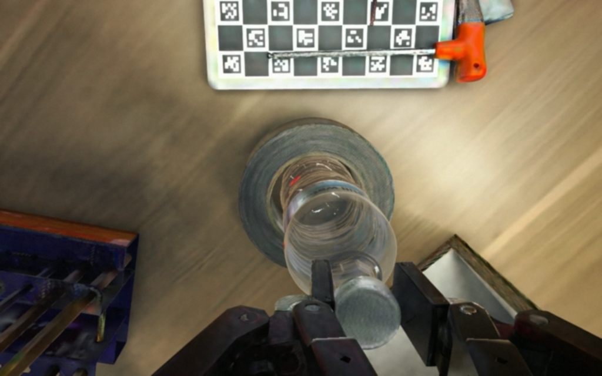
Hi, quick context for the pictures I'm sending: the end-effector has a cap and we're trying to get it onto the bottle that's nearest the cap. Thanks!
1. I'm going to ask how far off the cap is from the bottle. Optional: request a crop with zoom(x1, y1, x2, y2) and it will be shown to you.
zoom(280, 216, 440, 376)
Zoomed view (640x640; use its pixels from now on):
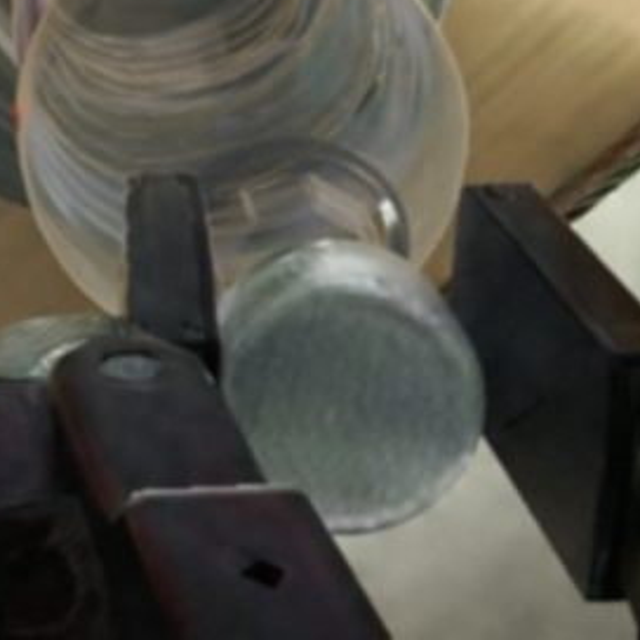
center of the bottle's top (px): (299, 285)
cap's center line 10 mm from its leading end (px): (351, 416)
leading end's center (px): (330, 362)

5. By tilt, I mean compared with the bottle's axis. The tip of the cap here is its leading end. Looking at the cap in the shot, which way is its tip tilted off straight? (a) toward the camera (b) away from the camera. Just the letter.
b

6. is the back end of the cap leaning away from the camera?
no

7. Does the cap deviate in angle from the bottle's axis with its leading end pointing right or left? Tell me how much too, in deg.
left, 1°

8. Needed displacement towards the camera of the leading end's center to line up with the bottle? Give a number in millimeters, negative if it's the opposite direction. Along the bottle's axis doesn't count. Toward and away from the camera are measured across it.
-6

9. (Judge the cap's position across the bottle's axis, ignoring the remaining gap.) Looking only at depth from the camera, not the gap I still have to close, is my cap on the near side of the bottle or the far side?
It's on the near side.
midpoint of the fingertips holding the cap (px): (324, 266)
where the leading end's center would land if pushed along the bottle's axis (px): (285, 238)
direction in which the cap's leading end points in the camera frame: [-0.05, -0.22, 0.97]
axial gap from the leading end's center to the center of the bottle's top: 27 mm
